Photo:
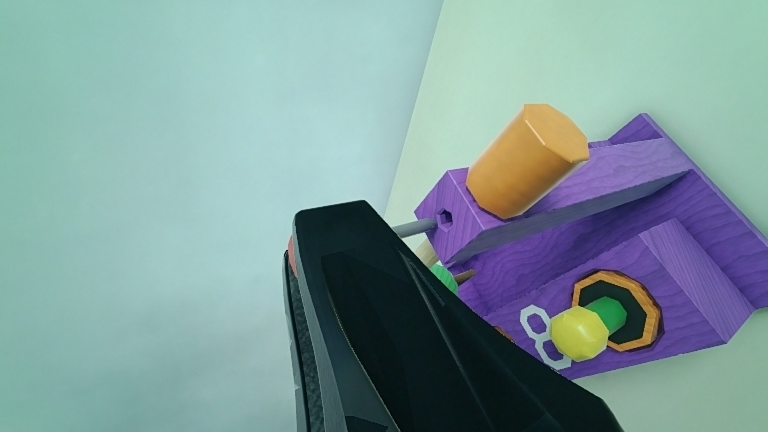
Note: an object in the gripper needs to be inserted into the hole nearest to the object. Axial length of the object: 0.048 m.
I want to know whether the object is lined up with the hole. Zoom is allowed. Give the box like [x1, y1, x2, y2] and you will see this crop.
[370, 150, 470, 250]
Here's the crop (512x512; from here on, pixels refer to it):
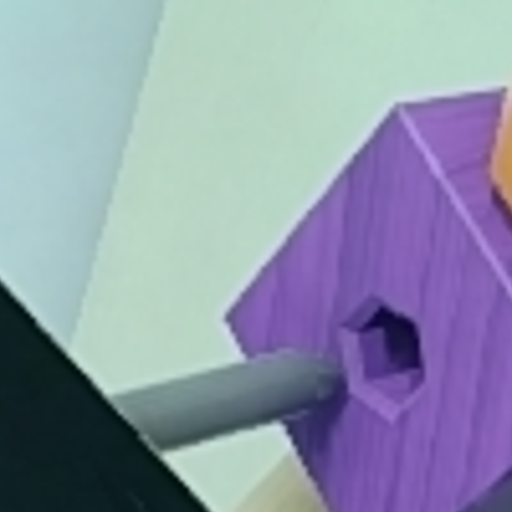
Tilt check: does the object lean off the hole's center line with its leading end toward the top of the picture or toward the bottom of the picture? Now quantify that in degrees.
1° up
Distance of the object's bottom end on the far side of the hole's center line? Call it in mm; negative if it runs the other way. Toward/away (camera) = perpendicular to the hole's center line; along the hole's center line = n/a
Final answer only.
+4.4
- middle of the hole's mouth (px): (381, 358)
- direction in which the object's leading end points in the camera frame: [0.83, -0.19, 0.53]
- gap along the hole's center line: 0.5 mm
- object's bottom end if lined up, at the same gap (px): (375, 359)
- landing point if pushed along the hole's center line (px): (337, 371)
